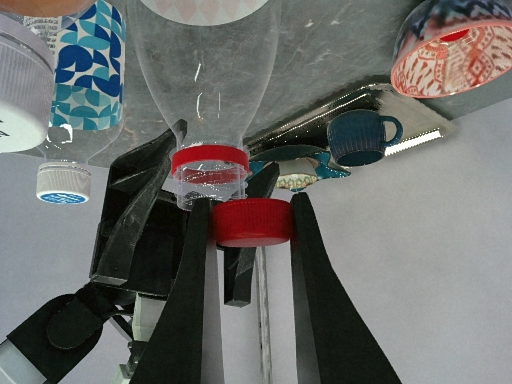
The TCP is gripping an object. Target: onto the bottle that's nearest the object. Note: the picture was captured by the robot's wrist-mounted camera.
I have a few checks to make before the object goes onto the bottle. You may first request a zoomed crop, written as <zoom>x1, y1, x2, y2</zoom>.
<zoom>120, 80, 380, 340</zoom>
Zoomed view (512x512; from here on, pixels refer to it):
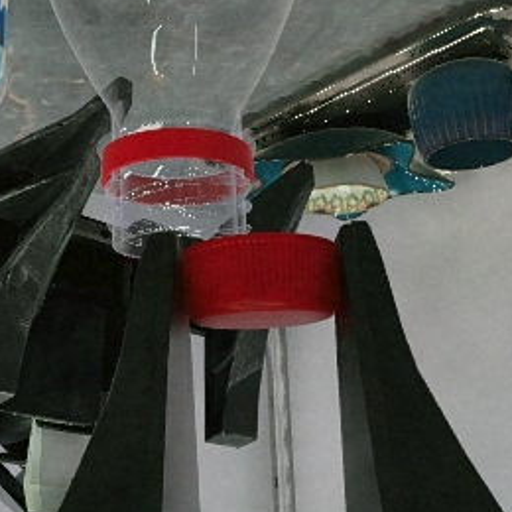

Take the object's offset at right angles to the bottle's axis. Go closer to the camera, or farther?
Closer.

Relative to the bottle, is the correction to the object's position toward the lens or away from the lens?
Toward the lens

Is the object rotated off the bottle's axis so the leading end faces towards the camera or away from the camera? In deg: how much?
0 degrees

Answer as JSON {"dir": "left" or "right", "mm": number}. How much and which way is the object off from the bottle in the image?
{"dir": "right", "mm": 15}

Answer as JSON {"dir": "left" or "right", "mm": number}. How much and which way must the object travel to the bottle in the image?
{"dir": "left", "mm": 15}
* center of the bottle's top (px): (180, 245)
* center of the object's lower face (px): (260, 251)
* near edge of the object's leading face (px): (263, 232)
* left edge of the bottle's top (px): (112, 248)
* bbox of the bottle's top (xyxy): [112, 227, 246, 261]
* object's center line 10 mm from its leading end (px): (262, 305)
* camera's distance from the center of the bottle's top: 13.9 cm
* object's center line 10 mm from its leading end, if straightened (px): (263, 305)
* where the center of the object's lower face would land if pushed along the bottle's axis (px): (259, 246)
